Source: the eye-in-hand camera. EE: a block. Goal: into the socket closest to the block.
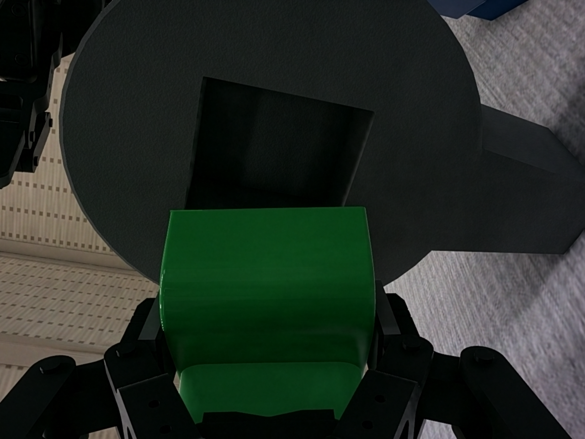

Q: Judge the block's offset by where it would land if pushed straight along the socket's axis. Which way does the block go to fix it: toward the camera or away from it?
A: Toward the camera, 20.5 mm.

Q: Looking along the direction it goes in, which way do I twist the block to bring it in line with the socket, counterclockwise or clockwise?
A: Twist it 13.3° clockwise.

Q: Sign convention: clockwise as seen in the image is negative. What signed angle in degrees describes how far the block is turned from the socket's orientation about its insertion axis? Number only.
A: 13.3

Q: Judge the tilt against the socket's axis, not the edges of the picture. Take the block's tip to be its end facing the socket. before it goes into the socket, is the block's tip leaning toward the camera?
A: yes

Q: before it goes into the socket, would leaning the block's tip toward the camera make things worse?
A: yes
